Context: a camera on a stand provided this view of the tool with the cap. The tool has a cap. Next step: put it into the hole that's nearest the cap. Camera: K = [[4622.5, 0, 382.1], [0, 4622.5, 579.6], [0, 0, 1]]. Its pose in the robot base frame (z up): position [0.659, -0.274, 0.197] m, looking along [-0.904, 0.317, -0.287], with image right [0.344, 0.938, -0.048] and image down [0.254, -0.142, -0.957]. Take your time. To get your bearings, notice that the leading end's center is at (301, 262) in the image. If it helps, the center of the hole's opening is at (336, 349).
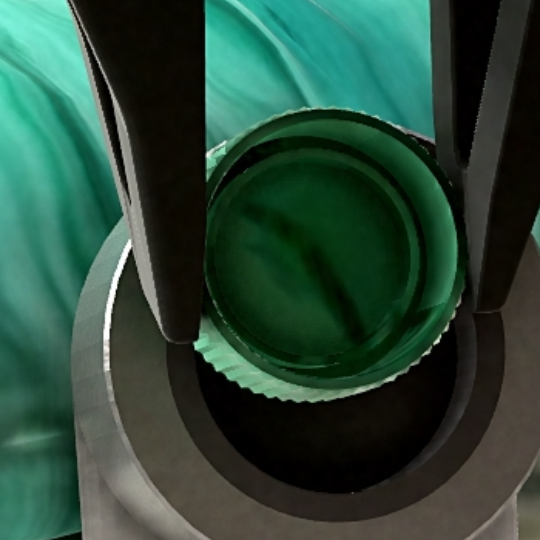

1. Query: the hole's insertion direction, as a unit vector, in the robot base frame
[-0.95, 0.11, -0.28]

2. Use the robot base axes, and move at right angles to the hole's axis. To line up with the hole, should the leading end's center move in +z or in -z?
-z

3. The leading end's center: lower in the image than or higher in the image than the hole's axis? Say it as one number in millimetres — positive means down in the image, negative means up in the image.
-8.8

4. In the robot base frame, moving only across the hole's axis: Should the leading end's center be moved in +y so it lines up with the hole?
Yes
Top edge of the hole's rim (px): (336, 205)
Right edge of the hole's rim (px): (477, 351)
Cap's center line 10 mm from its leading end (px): (318, 254)
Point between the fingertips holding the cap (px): (324, 309)
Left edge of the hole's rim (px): (194, 347)
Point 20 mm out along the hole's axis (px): (372, 338)
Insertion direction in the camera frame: [-0.21, 0.01, 0.98]

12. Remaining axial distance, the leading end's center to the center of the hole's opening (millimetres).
Unclear when looking along the axis: roughly 0 to 29 mm. A side view would settle it.
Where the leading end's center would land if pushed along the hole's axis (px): (279, 271)
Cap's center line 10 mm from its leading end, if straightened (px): (318, 254)
